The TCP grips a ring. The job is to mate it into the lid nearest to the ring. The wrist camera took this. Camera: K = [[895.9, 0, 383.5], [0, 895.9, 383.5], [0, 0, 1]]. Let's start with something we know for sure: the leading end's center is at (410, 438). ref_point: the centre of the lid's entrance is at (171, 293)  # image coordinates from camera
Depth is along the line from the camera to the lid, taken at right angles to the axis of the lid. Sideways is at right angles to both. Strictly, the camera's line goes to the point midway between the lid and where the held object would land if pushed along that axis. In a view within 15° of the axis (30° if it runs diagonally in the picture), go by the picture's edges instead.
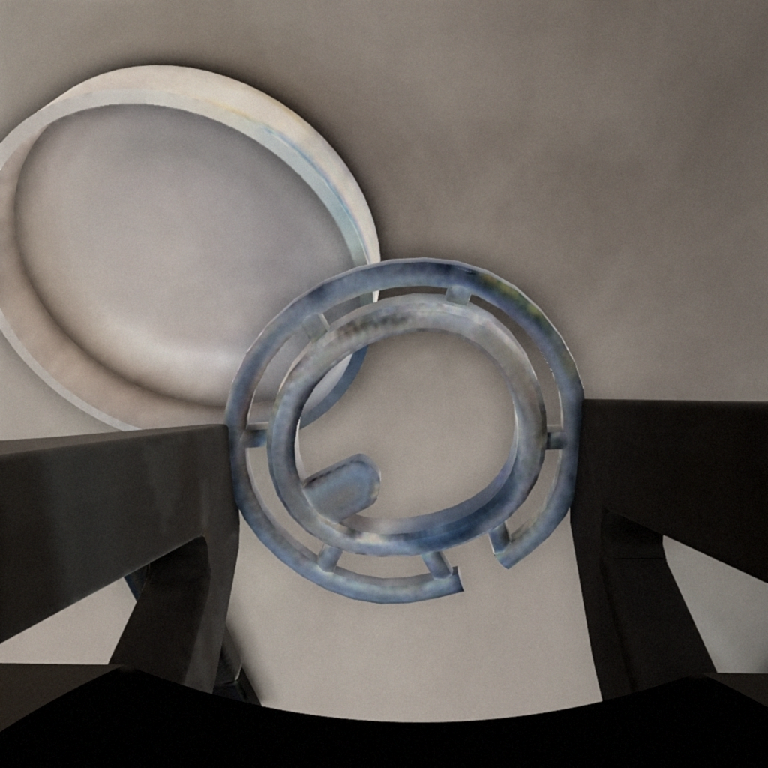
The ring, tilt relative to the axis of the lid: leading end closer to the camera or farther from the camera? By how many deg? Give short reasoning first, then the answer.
If it were straight, the ring would be seen about 40° from end-on
It's seen about 26° from end-on
Its tail end leans 40 - 26 = 14° closer to the camera, so its leading end points farther from the camera
So: 14 deg farther
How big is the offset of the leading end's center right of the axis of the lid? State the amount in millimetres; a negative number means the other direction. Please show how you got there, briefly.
Leading end at (410, 438), lid at (171, 293)
Gap along the axis ≈ 13.1 mm
Pushed straight in, it lands at (421, 368)
Its miss has a component of 260.5 px right
Scale that way ≈ 8.57 px/mm
Offset = 260.5 / 8.57 = 30.4 mm
So: 30.4
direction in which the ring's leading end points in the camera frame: [0.03, -0.38, 0.92]
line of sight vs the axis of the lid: 37 deg
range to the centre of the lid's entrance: 10.8 cm
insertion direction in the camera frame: [0.12, -0.59, 0.80]
